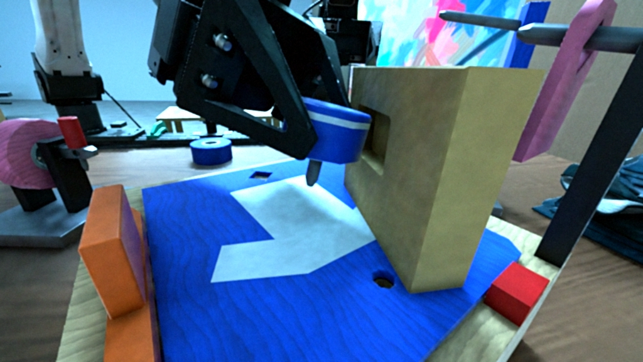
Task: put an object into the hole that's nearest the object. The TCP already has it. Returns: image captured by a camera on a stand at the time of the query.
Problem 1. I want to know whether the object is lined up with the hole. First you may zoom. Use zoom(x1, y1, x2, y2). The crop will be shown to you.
zoom(240, 80, 410, 250)
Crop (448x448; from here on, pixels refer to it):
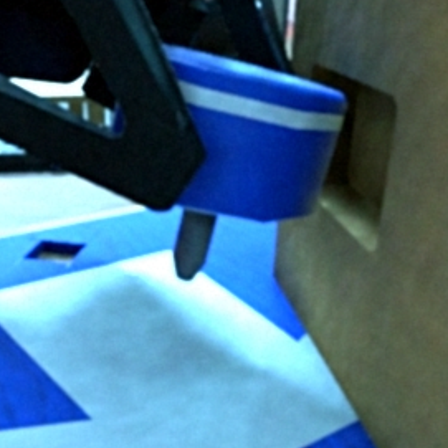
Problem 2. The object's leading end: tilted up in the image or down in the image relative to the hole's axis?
down
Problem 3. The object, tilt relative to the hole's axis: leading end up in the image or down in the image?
down
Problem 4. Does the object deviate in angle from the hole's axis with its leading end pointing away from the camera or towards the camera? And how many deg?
0°
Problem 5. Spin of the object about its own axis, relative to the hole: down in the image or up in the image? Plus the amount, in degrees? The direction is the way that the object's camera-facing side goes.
3° up
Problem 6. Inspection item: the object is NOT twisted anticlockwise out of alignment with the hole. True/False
False
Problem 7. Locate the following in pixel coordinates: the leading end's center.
(317, 150)
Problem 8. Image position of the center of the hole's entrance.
(340, 148)
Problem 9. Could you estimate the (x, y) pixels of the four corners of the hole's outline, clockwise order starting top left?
(312, 61), (399, 98), (374, 257), (300, 182)
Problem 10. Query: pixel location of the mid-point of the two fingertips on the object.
(250, 171)
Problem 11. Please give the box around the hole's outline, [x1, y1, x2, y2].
[300, 61, 399, 257]
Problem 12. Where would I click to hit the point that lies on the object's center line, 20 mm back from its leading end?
(230, 130)
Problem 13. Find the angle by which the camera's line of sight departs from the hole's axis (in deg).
69
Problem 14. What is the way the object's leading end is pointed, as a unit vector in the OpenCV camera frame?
[0.96, 0.17, 0.22]
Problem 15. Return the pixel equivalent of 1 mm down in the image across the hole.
4.6
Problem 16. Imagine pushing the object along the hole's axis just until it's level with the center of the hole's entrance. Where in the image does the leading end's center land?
(340, 150)
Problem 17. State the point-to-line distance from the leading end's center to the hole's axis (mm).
0
